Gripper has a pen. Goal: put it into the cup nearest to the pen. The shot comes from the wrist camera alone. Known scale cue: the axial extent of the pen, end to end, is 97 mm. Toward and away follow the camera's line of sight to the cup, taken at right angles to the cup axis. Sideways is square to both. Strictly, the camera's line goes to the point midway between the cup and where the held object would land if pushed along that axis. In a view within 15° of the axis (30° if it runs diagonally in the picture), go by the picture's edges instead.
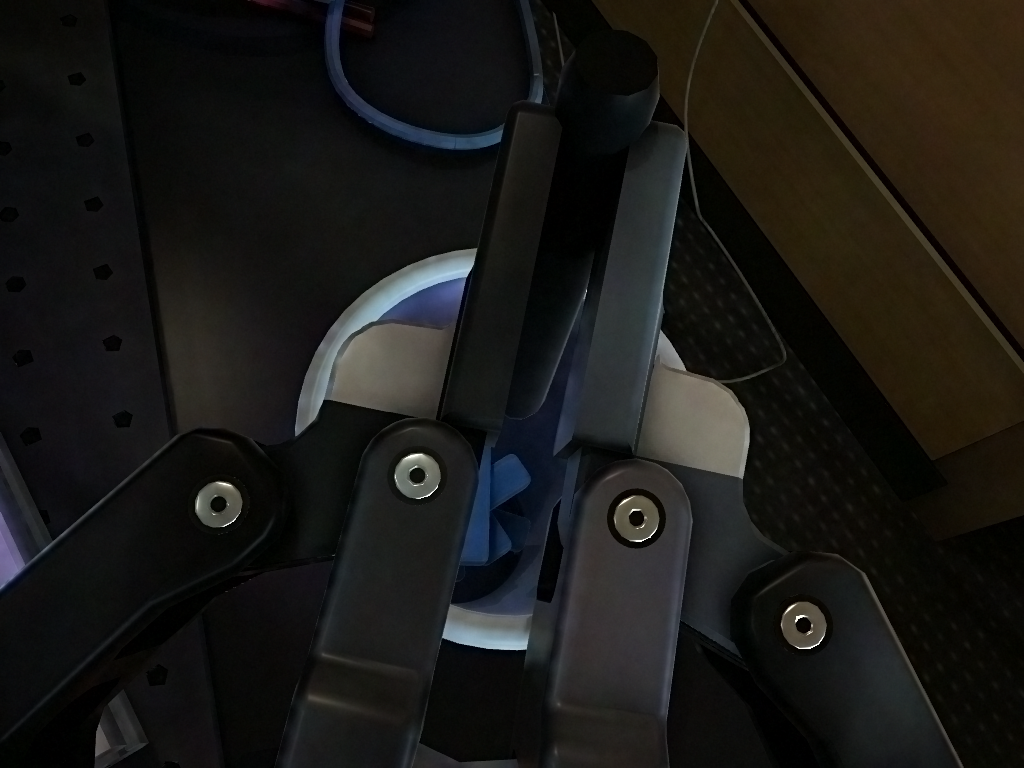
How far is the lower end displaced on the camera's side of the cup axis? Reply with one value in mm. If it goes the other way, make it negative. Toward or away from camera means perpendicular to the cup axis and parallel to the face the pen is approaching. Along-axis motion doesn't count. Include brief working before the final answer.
Lower end at (516, 399), cup at (511, 428)
Gap along the axis ≈ 6.8 mm
Pushed straight in, it lands at (510, 410)
Its miss has a component of 14.8 px away from the camera
Scale that way ≈ 4.4 px/mm
Offset = 14.8 / 4.4 = 3.4 mm
=> -3.4
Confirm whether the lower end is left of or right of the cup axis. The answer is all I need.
left
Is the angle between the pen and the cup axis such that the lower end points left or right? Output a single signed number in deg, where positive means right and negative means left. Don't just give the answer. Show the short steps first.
Lower end at (516, 399)
50 mm back along its center line: (551, 282)
If it were straight, that would be at (577, 289)
The difference has a component of 26.2 px left
At about 6.53 px/mm, that's 26.2 / 6.53 = 4.0 mm
Its back end leans asin(4.0 / 50) = 5° that way, so its lower end points right
=> 5
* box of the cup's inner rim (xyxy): [320, 262, 688, 621]
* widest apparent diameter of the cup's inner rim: 375 px
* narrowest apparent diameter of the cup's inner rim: 350 px
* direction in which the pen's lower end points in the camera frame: [-0.10, 0.38, 0.92]
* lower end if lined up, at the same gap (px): (518, 417)
